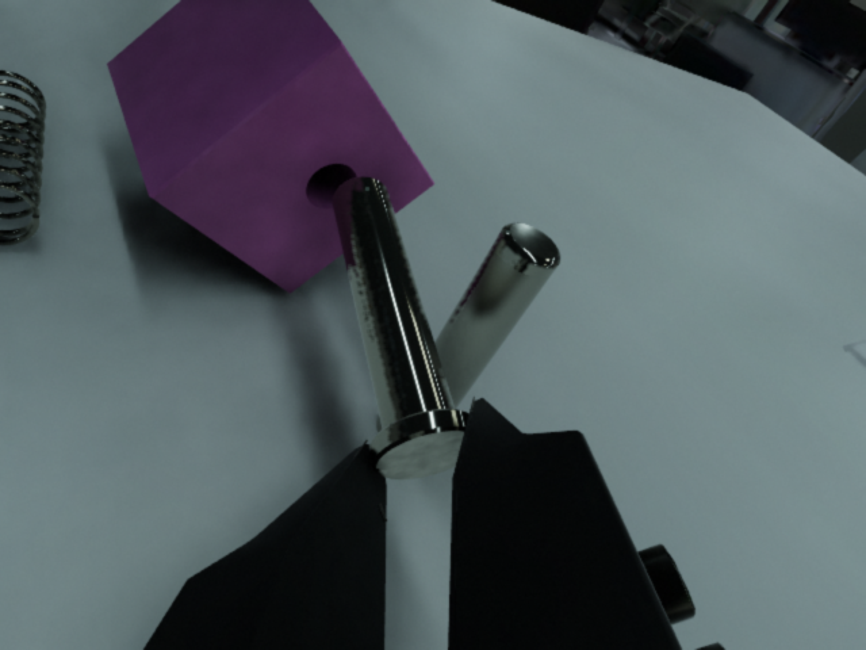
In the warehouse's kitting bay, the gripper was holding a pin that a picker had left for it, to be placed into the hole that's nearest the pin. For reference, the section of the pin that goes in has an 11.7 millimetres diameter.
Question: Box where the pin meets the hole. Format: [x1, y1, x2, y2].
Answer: [210, 10, 590, 390]
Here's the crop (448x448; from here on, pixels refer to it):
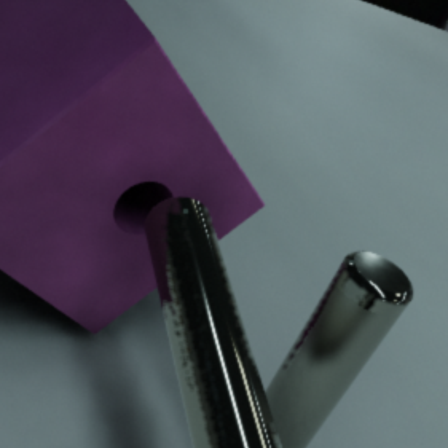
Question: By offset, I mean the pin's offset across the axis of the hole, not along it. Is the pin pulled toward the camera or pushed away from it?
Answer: pulled
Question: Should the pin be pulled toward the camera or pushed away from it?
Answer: pushed
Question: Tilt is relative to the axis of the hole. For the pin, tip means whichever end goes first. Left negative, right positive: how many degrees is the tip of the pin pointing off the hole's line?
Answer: 12°
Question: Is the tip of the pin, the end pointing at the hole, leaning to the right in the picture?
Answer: Yes
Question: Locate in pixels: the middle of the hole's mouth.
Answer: x=144, y=208
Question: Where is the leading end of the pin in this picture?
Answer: x=176, y=220
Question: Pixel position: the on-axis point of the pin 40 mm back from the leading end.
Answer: x=226, y=407
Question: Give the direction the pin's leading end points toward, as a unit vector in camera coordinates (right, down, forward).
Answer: [-0.25, -0.79, 0.56]
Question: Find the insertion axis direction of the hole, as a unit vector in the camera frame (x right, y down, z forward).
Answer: [-0.45, -0.73, 0.52]
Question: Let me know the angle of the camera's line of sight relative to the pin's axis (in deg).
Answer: 42°
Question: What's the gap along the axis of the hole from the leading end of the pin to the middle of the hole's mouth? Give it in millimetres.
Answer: 14.0 mm
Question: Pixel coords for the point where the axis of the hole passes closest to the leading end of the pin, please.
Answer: x=171, y=254
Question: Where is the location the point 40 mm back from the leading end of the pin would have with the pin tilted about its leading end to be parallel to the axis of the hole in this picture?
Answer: x=283, y=388
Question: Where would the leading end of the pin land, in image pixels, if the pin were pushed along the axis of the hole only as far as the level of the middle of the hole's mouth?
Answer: x=147, y=174
